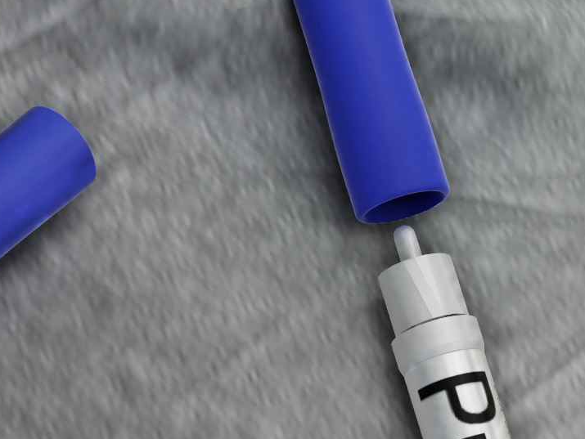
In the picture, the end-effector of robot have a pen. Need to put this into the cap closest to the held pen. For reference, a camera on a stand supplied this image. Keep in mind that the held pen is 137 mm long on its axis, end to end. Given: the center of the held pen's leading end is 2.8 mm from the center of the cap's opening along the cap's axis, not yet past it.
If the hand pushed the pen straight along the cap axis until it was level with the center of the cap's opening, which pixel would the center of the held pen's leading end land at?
[396, 210]
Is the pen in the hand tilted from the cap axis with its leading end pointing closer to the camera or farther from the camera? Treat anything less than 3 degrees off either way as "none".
none
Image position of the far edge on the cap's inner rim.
[407, 217]
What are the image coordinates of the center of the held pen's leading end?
[401, 226]
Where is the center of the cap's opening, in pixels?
[404, 206]
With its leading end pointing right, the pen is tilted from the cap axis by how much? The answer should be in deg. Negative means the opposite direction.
0
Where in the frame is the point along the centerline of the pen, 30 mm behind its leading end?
[452, 390]
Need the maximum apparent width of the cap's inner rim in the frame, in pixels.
84 px
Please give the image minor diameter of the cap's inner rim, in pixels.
22 px
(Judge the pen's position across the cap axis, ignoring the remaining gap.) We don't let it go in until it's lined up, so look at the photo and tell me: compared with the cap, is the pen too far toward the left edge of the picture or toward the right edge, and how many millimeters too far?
Toward the left edge, 1.3 mm
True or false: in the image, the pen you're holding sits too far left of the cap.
True
